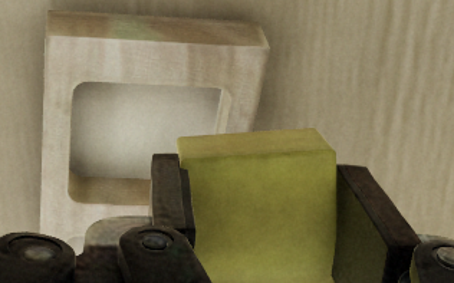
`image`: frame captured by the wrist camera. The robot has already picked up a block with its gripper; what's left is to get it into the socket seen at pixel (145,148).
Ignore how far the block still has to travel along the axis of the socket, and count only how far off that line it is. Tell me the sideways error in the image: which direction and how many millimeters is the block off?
Right, 21.9 mm
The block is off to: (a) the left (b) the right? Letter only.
b
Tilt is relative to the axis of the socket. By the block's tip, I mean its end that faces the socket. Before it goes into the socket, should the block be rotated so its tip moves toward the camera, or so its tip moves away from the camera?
It should be rotated so its tip moves toward the camera.
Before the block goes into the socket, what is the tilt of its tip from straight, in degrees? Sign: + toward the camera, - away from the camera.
-18.7°
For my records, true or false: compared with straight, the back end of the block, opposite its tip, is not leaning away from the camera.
True
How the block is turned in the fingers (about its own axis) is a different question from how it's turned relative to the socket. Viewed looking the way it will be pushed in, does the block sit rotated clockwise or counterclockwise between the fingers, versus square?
counterclockwise
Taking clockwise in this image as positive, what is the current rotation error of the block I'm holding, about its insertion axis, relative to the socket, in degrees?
-9.2°
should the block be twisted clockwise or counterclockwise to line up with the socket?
clockwise
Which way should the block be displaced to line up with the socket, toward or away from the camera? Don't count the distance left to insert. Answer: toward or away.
away
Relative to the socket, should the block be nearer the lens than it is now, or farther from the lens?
Farther
